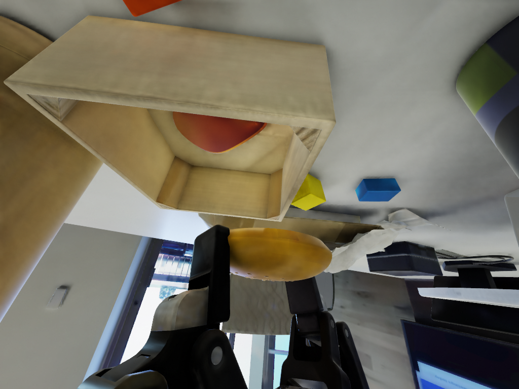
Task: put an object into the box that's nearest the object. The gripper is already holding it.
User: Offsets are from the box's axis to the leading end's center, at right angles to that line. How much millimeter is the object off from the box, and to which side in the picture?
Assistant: 46.2 mm to the right
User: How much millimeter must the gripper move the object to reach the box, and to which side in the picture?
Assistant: 46.2 mm to the left
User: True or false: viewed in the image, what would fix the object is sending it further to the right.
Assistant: False
